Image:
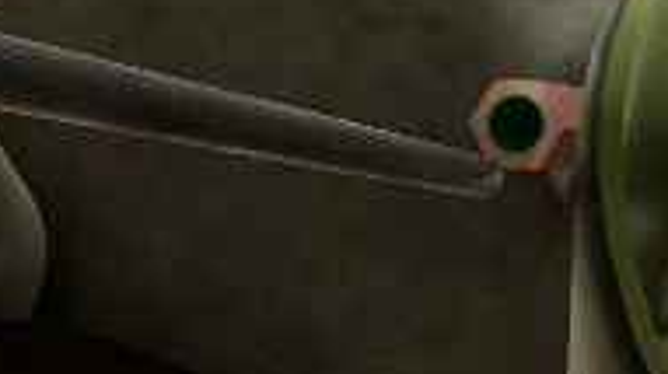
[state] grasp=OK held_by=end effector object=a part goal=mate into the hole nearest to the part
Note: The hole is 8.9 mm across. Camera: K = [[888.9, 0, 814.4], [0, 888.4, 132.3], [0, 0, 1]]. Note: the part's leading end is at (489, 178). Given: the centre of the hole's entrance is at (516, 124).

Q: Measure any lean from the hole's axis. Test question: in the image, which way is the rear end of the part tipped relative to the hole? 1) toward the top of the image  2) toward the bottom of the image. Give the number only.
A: 1
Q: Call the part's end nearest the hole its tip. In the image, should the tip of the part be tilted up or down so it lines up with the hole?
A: up
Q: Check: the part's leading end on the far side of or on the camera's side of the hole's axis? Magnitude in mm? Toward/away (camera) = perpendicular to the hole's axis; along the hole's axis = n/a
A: far side, 3.4 mm
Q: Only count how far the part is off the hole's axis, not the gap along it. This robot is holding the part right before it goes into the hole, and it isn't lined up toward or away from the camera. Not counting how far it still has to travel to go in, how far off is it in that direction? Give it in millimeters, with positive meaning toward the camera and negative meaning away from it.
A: -3.4 mm
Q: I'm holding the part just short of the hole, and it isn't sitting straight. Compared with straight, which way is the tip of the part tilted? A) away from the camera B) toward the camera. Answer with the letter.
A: B
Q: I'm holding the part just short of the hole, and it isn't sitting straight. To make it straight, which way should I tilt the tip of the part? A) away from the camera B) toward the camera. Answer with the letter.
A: A
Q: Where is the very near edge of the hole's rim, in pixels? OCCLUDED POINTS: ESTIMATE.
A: (542, 124)
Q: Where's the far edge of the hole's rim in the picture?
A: (489, 124)
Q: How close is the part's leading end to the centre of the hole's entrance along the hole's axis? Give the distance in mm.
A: 1.9 mm
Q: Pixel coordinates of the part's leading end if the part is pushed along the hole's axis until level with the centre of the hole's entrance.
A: (495, 177)
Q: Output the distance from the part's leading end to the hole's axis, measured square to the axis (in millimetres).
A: 9.2 mm
